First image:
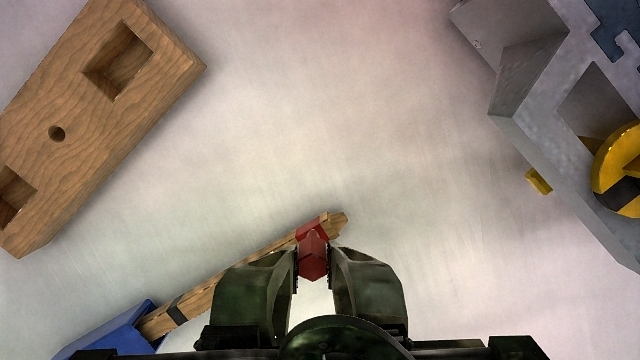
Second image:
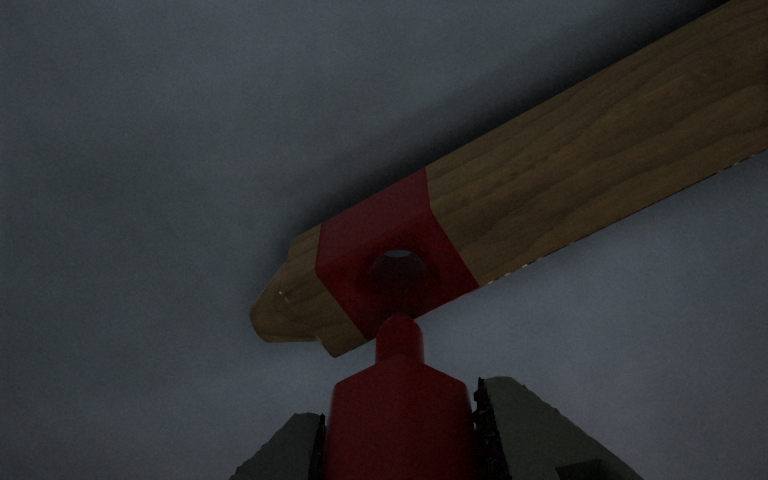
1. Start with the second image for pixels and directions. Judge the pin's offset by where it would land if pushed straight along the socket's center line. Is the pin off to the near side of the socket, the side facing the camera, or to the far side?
far
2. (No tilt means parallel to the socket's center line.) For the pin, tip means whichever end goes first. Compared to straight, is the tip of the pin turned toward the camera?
No
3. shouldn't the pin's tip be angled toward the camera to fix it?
yes
